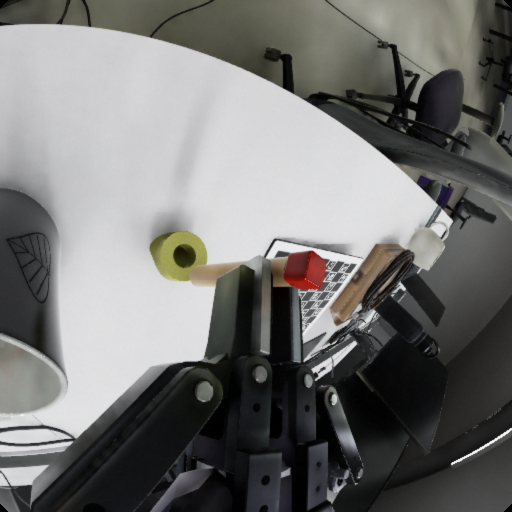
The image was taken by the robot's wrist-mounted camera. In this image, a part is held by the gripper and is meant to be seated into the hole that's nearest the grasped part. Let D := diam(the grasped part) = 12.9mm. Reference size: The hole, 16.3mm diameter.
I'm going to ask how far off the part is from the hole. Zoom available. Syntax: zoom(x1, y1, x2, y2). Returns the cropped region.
zoom(130, 220, 240, 330)
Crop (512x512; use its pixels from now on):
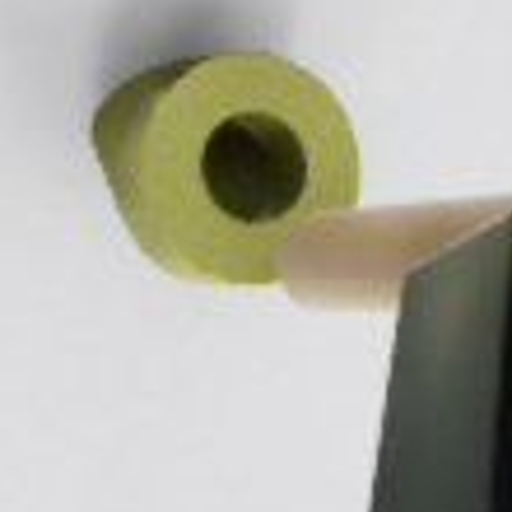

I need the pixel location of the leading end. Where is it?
(321, 261)

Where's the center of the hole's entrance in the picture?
(254, 167)

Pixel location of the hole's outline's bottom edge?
(265, 222)

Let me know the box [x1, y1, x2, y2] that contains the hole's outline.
[201, 111, 306, 223]

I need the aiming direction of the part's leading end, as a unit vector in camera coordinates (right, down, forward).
[-0.65, 0.09, 0.76]

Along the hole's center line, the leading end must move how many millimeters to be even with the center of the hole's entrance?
19.9 mm

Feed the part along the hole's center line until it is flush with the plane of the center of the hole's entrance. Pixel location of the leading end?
(271, 265)

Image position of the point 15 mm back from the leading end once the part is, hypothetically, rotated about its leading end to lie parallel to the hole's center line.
(368, 257)

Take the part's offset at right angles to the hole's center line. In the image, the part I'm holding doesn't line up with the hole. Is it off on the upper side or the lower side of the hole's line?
lower

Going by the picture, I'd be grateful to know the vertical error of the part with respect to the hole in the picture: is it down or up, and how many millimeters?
Down, 14.4 mm

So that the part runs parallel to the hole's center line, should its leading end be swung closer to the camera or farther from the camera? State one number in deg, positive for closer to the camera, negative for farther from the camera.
-5
